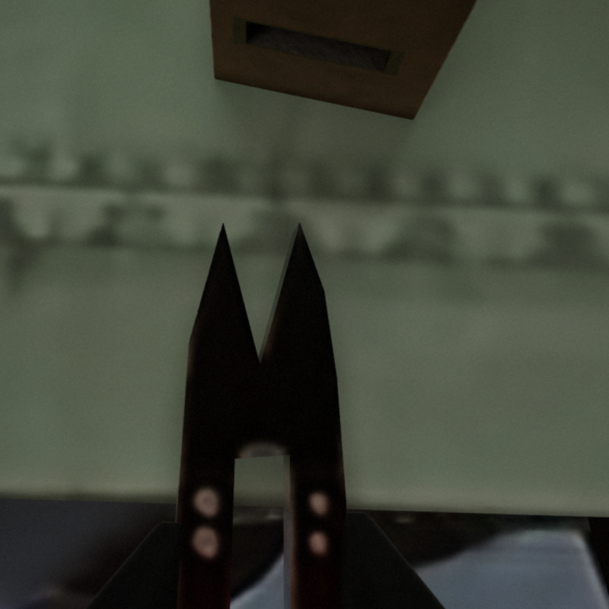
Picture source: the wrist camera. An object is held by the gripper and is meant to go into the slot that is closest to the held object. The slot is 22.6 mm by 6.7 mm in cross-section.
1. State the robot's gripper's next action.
Tilt the object's back end 11° to the left, pivoting on its leading end. Turn it 6° anticlockwise, as seen from its back end. Shift the object 2.8 mm to the right. Then guide it straight in.

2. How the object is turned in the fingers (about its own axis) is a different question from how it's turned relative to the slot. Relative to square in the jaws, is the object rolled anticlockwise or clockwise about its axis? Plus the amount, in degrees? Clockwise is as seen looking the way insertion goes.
8° clockwise

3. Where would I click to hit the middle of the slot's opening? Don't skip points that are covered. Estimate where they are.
[316, 47]

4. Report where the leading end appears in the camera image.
[260, 225]

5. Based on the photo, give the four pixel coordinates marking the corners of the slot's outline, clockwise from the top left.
[246, 21], [391, 51], [383, 71], [245, 43]

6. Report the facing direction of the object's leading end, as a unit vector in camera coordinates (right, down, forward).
[0.00, -0.98, 0.20]

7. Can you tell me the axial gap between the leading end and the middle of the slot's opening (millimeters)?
30.0

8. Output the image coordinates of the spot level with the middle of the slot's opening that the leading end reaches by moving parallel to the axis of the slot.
[299, 44]
